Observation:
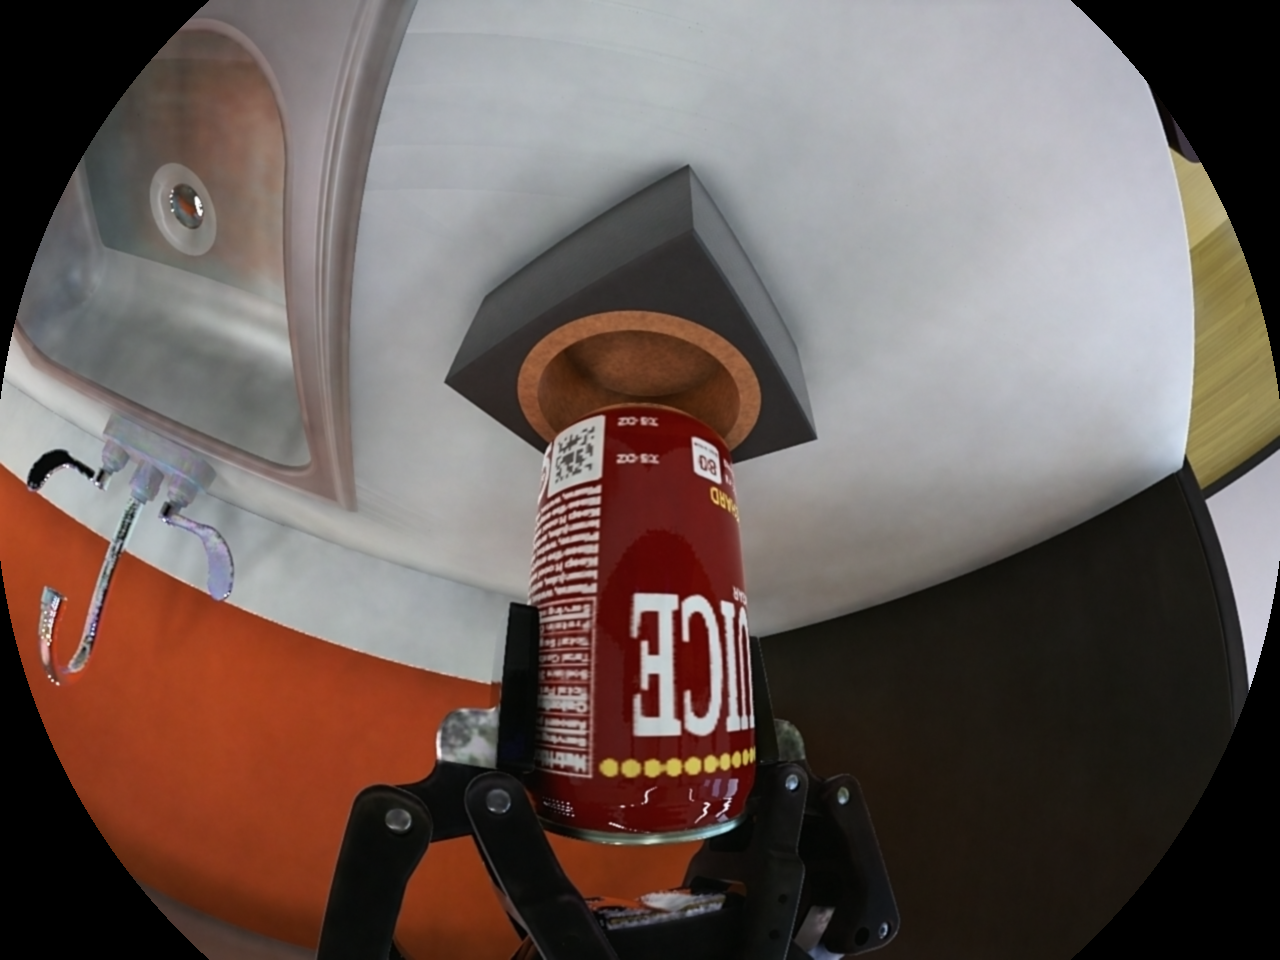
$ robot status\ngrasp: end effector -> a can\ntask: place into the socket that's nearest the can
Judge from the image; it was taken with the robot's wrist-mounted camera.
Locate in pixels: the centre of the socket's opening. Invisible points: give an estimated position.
(637, 408)

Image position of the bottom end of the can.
(637, 451)

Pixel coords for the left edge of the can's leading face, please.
(559, 449)

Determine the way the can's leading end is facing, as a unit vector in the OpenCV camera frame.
[0.00, -0.86, 0.50]

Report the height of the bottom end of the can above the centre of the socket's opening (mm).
2.7

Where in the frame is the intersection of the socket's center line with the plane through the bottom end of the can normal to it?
(637, 416)

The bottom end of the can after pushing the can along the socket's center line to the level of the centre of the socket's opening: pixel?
(638, 444)

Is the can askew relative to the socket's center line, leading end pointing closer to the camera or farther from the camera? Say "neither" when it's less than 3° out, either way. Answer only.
neither

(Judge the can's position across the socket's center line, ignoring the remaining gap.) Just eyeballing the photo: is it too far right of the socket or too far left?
It's too far right.

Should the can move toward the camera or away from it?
toward

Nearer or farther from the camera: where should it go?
nearer

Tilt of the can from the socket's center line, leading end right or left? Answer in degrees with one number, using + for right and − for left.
-4

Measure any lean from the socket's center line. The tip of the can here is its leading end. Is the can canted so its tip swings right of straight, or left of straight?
Left
